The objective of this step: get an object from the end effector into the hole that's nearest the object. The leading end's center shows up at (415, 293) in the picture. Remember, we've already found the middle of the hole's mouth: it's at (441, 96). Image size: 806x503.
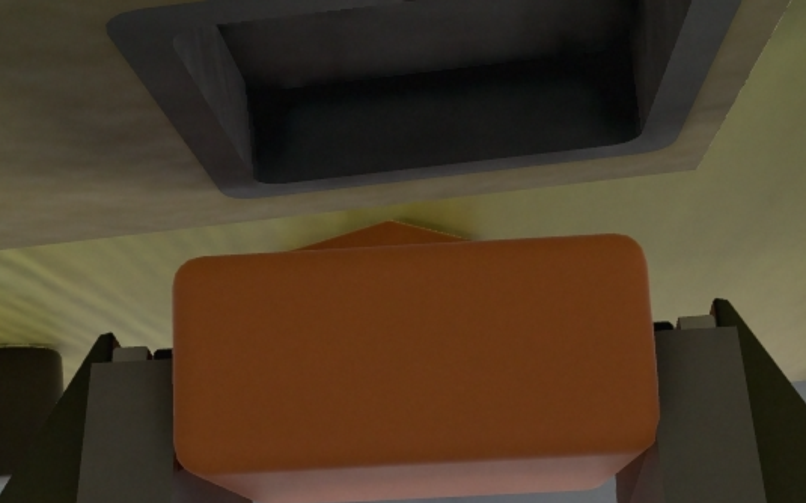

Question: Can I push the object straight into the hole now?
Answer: No. Swing the object's back end 3° right, pivoting on its leading end. Shift the object 4 mm right and 3 mm toward the camera. Then slide it straight in.

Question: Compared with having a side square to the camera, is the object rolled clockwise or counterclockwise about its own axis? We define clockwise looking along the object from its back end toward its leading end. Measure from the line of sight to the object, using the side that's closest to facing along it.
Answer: Counterclockwise
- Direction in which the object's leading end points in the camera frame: [-0.05, -0.98, 0.18]
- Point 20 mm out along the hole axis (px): (470, 358)

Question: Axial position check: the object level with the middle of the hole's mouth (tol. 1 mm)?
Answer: No
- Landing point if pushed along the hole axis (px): (396, 117)
